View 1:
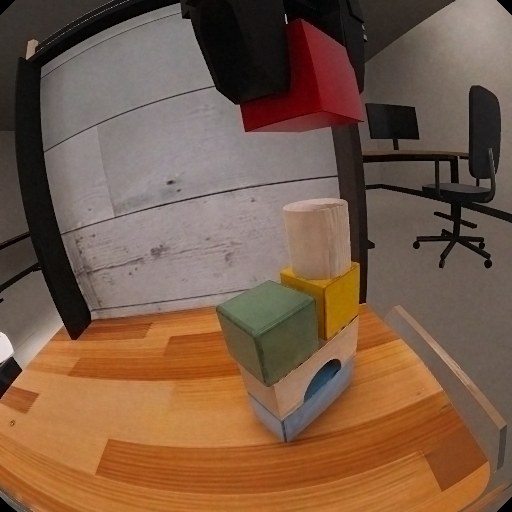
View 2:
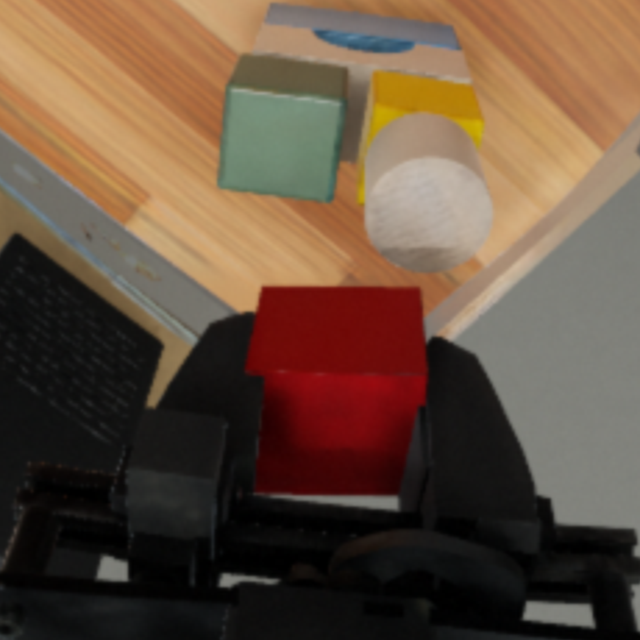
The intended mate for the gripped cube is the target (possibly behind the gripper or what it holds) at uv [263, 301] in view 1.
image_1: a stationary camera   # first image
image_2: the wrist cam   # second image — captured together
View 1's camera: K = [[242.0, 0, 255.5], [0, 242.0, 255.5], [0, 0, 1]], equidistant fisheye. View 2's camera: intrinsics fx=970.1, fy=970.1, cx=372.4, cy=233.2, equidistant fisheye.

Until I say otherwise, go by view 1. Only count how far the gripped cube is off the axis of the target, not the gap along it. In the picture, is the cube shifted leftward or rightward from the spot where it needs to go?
It's shifted rightward.
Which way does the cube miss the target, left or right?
right
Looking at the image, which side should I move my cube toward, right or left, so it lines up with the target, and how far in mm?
Left, 24.3 mm
